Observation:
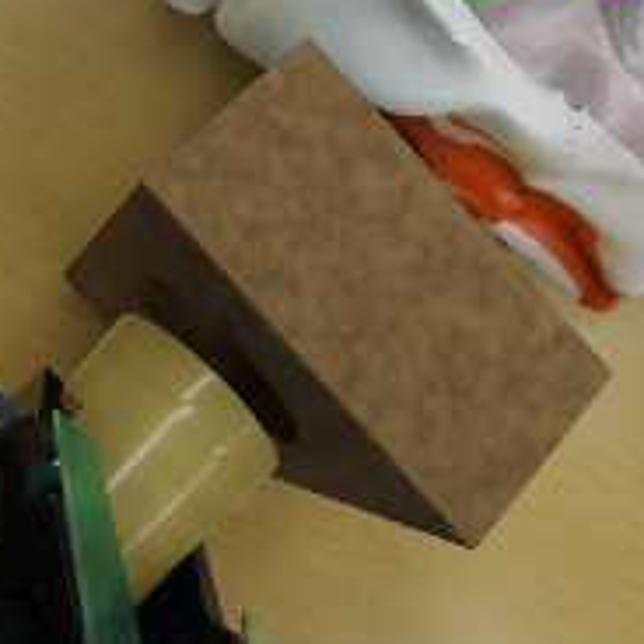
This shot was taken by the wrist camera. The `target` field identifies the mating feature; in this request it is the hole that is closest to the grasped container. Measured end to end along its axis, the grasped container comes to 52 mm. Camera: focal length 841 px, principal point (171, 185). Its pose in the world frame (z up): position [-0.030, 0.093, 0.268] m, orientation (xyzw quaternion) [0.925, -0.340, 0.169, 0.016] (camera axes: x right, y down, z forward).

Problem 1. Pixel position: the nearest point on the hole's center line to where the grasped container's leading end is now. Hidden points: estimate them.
(186, 384)
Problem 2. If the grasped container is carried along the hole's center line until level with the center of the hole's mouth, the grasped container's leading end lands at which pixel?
(222, 364)
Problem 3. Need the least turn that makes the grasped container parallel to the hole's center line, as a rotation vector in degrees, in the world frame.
[0, -3, -1]
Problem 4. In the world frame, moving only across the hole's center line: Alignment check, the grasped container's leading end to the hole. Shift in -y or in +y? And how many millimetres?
1.1 mm +y
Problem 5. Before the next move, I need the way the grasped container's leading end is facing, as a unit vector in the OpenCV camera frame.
[0.68, -0.64, 0.35]
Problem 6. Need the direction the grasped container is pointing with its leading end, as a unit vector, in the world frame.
[1.00, 0.01, -0.06]
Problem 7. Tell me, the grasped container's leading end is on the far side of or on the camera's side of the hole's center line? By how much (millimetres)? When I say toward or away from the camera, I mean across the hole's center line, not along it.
Unclear from this view: somewhere between 13.0 mm to the camera's side and 3.0 mm to the far side. I'd look again from closer, or from another side.
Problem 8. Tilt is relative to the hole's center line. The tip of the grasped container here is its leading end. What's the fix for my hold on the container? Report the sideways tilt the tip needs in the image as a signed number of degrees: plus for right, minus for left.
2°
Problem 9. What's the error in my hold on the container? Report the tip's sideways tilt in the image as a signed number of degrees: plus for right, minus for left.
-2°
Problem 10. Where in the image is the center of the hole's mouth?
(211, 358)
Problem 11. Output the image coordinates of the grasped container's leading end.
(196, 390)
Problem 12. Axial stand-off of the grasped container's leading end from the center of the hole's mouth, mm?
8.0 mm
